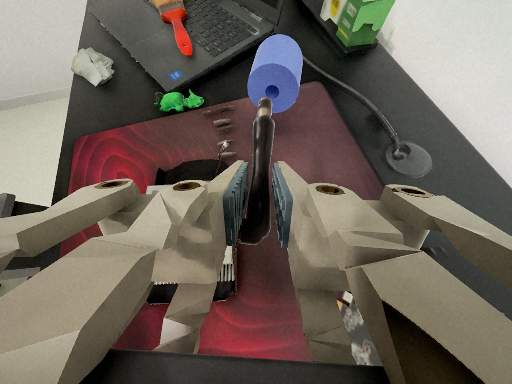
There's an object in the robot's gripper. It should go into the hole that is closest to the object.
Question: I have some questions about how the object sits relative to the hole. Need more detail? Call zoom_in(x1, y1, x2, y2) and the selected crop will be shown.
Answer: zoom_in(200, 0, 360, 160)
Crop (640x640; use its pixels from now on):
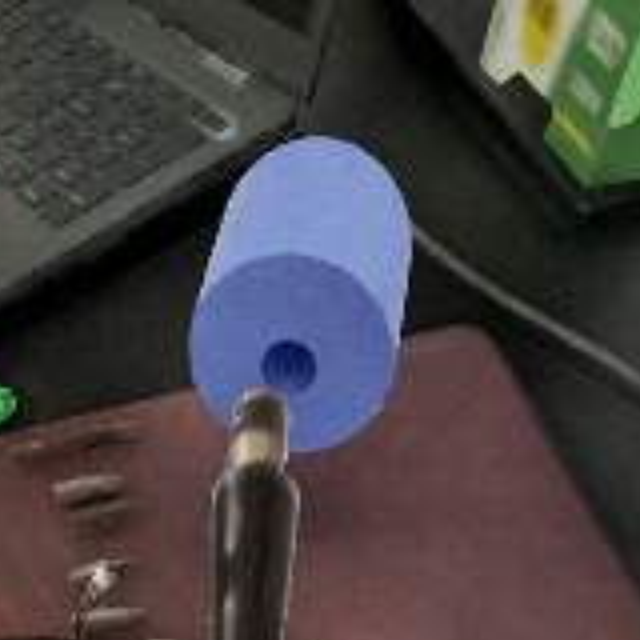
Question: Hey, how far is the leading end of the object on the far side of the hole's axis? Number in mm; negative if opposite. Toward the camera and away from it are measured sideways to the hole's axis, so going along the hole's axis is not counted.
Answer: -18.5
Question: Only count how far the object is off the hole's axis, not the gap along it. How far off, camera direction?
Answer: 18.5 mm too close to the camera.
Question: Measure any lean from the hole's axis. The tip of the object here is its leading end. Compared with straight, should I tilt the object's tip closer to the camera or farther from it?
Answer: Closer to the camera.
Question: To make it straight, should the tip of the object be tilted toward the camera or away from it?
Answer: The tip should be tilted 2° toward the camera.
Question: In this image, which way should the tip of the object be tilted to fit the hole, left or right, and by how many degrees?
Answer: Right, 6 degrees
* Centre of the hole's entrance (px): [288, 368]
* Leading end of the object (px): [261, 408]
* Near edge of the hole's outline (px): [295, 340]
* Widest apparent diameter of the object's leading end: 52 px
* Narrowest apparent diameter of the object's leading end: 47 px
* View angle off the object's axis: 39°
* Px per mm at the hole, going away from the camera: 3.8
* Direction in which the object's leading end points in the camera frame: [0.08, -0.93, 0.35]
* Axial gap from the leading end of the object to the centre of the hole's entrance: 36.7 mm
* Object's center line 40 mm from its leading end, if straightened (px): [222, 572]
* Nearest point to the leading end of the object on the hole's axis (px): [263, 482]
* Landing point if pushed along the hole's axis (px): [290, 285]
